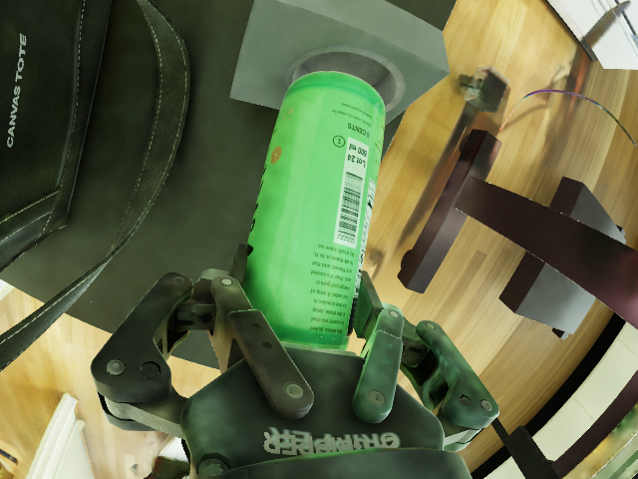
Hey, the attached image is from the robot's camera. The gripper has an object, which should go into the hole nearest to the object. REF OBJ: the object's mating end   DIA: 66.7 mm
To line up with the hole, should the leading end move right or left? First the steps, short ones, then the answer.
Leading end at [336, 99], hole at [344, 87]
Gap along the axis ≈ 8.7 mm
Pushed straight in, it lands at [337, 89]
Its miss has a component of 6.7 px left
Scale that way ≈ 1.5 px/mm
Offset = 6.7 / 1.5 = 4.5 mm
=> Right

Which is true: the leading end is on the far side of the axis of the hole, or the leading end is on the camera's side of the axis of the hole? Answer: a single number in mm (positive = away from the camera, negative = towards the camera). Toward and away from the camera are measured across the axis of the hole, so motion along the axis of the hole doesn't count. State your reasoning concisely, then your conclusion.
Leading end at [336, 99], hole at [344, 87]
Gap along the axis ≈ 8.7 mm
Pushed straight in, it lands at [337, 89]
Its miss has a component of 2.3 px away from the camera
Scale that way ≈ 0.91 px/mm
Offset = 2.3 / 0.91 = 2.5 mm
=> 2.5

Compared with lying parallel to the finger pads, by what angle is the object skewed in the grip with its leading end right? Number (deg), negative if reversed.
0

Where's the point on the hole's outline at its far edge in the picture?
[341, 116]

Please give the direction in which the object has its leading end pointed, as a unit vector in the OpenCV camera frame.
[0.18, -0.97, 0.19]

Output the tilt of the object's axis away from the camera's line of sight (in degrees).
53°

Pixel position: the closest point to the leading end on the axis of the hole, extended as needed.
[343, 97]

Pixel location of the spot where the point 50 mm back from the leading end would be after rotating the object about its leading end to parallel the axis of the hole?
[329, 166]
